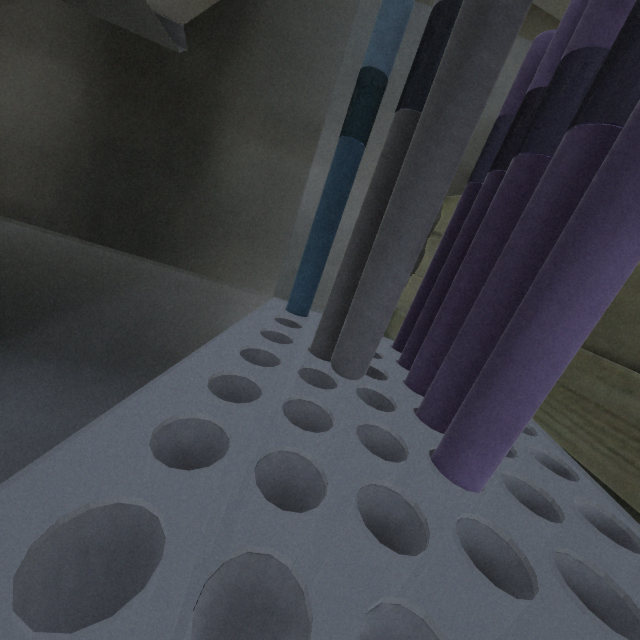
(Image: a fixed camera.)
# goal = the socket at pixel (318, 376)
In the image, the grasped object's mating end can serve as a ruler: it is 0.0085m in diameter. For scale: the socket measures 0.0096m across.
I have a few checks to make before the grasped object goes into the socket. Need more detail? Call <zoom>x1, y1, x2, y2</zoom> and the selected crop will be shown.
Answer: <zoom>250, 270, 410, 430</zoom>
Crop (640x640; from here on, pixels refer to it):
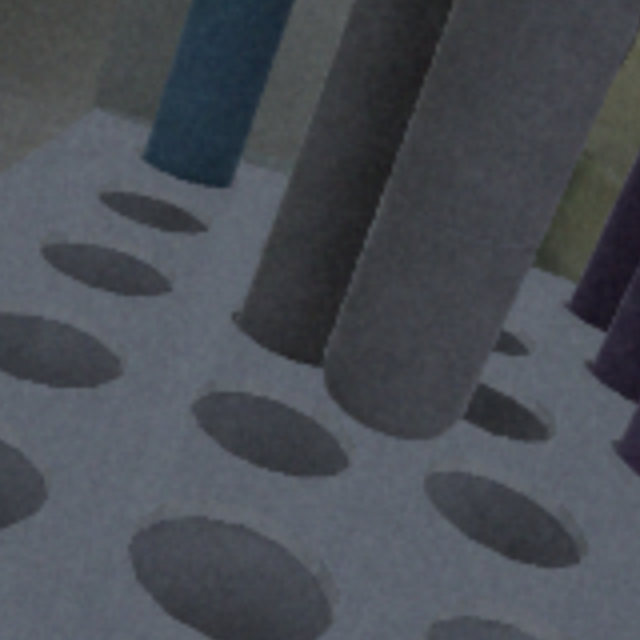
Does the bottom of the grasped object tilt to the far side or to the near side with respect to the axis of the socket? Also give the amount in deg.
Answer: far side, 8°
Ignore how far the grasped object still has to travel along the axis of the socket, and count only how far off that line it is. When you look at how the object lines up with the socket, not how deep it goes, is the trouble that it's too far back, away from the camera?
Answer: Yes
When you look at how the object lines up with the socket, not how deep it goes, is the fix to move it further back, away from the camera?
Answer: No
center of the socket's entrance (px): (273, 424)
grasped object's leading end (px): (386, 401)
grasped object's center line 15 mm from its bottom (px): (479, 172)
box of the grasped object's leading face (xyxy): [315, 356, 456, 450]
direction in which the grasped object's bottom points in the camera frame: [-0.28, 0.87, 0.41]
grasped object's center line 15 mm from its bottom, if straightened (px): (483, 163)
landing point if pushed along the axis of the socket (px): (371, 436)
